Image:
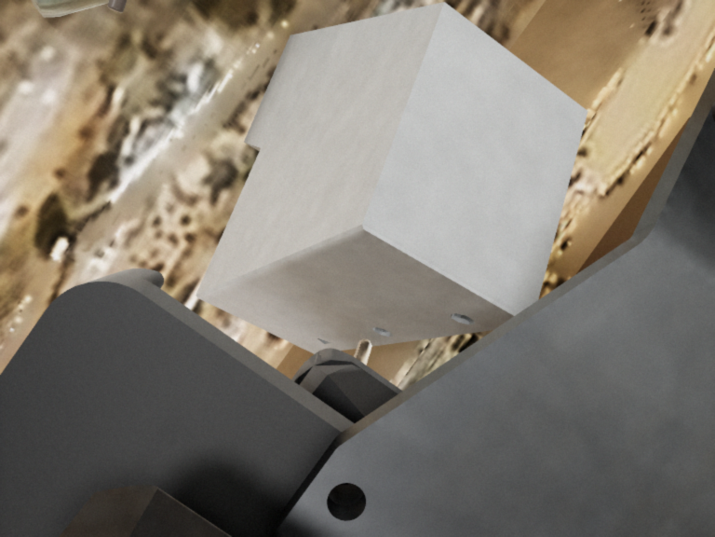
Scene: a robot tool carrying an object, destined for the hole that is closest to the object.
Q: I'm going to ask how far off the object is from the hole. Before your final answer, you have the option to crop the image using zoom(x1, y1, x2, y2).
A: zoom(310, 280, 410, 380)
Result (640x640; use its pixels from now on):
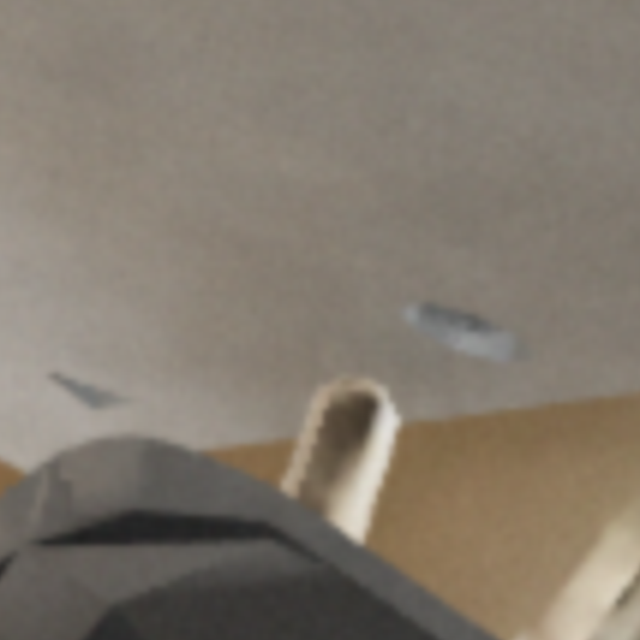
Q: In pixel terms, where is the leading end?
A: (363, 387)
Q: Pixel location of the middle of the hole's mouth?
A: (467, 333)
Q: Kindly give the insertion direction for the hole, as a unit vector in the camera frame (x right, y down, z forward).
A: [0.32, -0.88, 0.35]
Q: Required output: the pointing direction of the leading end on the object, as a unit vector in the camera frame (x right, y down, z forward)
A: [0.29, -0.85, 0.44]
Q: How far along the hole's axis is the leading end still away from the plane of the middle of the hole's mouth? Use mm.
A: 1 mm
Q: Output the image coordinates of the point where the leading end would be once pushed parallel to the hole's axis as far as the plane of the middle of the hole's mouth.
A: (371, 364)
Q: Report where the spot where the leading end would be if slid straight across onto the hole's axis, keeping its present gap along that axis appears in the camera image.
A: (459, 358)
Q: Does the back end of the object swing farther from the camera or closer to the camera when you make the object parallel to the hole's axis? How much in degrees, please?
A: Farther, 6 degrees
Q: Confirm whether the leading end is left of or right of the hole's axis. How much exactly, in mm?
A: Left, 3 mm
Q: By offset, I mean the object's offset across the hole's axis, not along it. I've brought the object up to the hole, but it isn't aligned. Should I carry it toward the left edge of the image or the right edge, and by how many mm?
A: The right edge, 3 mm
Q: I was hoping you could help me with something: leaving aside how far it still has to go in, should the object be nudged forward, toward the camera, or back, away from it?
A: forward
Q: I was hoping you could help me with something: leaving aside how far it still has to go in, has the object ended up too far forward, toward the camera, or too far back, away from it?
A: back
